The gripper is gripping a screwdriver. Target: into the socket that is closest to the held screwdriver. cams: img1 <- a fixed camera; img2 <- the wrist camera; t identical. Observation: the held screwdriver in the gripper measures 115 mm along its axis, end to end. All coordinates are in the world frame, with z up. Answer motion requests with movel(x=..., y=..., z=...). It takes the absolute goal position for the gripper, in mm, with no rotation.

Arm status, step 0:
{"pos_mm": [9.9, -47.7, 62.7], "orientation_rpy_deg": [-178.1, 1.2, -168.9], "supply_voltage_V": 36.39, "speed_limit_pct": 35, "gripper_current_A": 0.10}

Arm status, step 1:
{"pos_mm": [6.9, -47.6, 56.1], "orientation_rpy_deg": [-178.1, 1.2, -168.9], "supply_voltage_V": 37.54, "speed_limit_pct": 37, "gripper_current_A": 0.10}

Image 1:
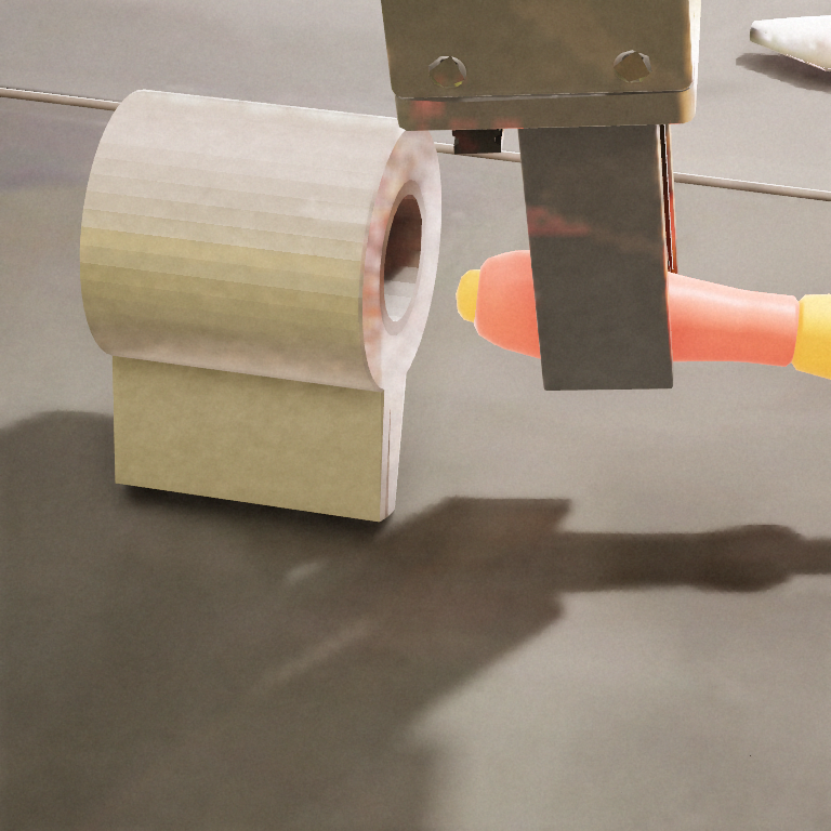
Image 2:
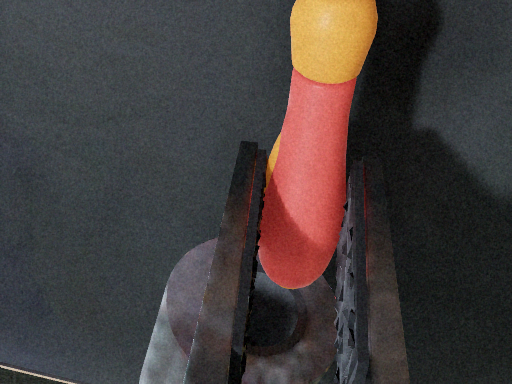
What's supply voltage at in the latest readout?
37.54 V
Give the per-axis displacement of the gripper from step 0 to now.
[-3.0, 0.1, -6.6]
